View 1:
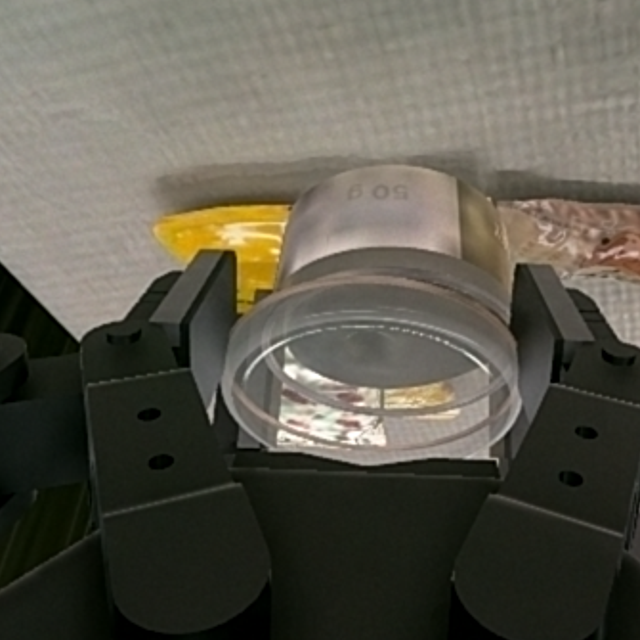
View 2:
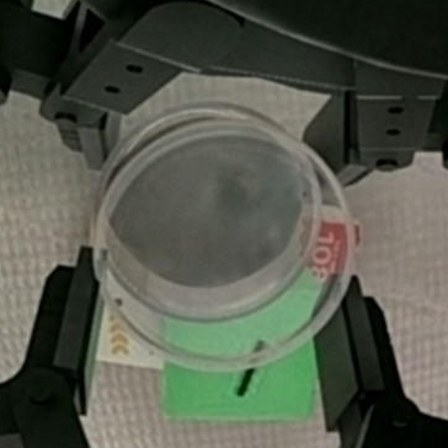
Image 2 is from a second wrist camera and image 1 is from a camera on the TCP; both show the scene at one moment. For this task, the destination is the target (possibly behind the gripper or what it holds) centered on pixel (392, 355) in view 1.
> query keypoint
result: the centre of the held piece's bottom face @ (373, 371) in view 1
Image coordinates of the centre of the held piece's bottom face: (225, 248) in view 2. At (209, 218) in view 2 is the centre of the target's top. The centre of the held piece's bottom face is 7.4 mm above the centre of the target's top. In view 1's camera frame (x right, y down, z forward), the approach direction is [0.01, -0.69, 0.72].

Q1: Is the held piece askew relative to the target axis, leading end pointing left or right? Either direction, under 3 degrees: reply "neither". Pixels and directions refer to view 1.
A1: neither

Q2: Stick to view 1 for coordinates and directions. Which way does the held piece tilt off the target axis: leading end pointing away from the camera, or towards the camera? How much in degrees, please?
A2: away, 2.5 degrees

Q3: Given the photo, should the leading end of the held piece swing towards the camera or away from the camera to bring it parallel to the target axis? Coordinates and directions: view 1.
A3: towards

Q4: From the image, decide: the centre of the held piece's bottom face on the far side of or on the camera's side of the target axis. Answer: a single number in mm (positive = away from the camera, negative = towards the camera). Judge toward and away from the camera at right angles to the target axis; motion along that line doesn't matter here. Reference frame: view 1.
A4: -5.5

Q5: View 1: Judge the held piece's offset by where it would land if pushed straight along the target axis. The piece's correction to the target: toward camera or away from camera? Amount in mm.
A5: Away from camera, 5.5 mm.

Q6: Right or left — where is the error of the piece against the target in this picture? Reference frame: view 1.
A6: Left

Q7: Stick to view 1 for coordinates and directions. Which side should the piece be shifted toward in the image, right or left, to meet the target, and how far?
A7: Right, 4.1 mm
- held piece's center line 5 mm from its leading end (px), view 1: (372, 392)
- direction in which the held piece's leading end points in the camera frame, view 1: [0.03, -0.66, 0.75]
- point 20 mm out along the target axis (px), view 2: (215, 238)
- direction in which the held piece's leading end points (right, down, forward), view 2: [-0.12, -0.15, 0.98]
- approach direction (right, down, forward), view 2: [-0.10, -0.11, 0.99]
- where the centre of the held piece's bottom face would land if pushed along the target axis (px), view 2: (222, 240)
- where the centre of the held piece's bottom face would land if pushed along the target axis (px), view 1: (374, 341)
